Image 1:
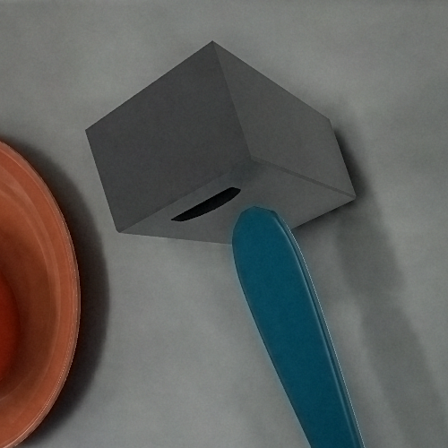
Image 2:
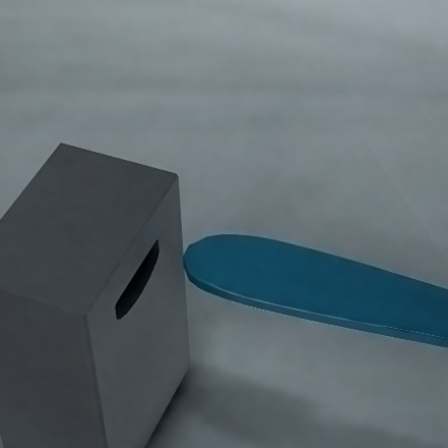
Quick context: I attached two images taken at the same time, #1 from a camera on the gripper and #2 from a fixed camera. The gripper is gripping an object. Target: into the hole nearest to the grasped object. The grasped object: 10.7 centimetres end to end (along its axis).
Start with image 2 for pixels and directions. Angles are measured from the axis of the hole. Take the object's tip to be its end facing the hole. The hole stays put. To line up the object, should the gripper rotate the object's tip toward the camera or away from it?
Rotate the tip 4° away from the camera.
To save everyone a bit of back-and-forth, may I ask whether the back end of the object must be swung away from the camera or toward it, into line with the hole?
Toward
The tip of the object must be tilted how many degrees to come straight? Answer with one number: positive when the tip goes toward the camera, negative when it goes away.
-4°
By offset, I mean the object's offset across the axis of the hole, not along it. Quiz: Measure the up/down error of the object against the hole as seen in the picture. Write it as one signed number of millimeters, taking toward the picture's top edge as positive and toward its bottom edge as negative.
+5.9 mm
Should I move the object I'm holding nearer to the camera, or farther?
I should move it nearer.
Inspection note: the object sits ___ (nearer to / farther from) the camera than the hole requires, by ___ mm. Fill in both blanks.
Farther from, 5.0 mm
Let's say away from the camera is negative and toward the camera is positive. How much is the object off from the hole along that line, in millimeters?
-5.0 mm
